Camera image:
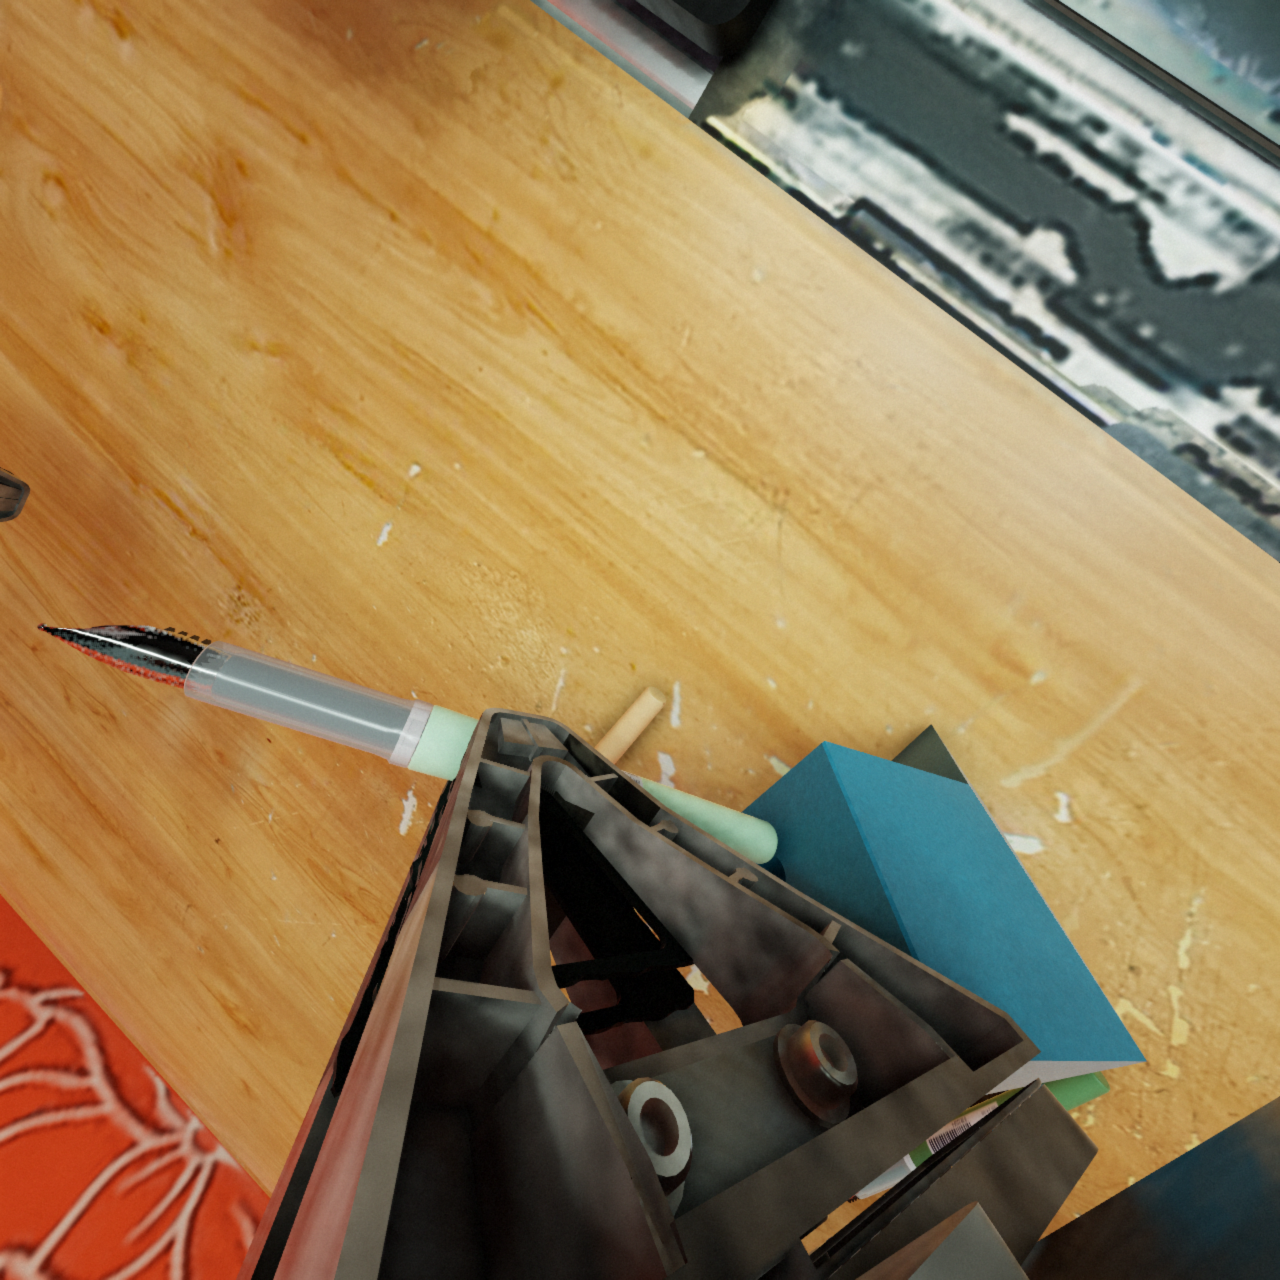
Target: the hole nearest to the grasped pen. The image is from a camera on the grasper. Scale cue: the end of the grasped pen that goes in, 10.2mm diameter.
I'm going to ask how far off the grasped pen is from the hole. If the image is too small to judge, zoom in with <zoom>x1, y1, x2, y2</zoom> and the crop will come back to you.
<zoom>660, 760, 860, 960</zoom>
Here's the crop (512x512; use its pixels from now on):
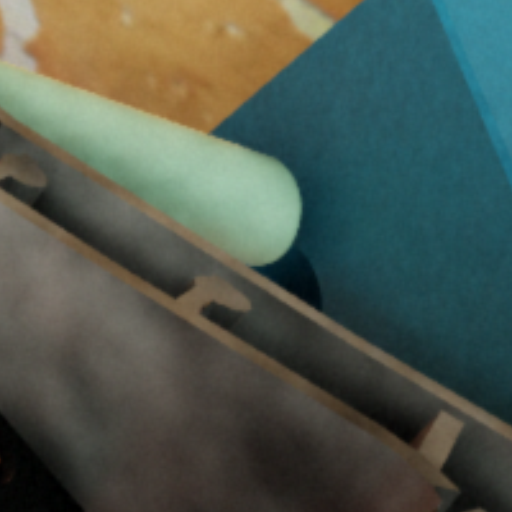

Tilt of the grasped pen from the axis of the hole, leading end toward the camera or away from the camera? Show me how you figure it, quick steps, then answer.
If it were straight, the grasped pen would be seen about 51° from end-on
It's seen about 50° from end-on
Its back end leans 51 - 50 = 1° toward the camera, so its leading end points away from the camera
Final answer: away

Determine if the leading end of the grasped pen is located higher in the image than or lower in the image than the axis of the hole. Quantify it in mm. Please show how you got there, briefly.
Leading end at (269, 213), hole at (279, 308)
Gap along the axis ≈ 2.1 mm
Pushed straight in, it lands at (288, 217)
Its miss has a component of 91.8 px up in the image
Scale that way ≈ 12.09 px/mm
Offset = 91.8 / 12.09 = 7.6 mm
Final answer: higher, 7.6 mm

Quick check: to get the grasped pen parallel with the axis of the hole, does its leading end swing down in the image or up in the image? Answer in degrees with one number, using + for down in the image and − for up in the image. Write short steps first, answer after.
Leading end at (269, 213)
20 mm back along its center line: (87, 156)
If it were straight, that would be at (80, 176)
The difference has a component of 20.3 px up in the image
At about 12.56 px/mm, that's 20.3 / 12.56 = 1.6 mm
Its back end leans asin(1.6 / 20) = 5° that way, so its leading end points down in the image
Final answer: -5
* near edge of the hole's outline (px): (322, 317)
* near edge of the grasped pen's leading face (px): (306, 218)
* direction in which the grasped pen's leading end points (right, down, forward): [0.86, 0.38, 0.35]
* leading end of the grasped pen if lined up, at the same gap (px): (260, 304)
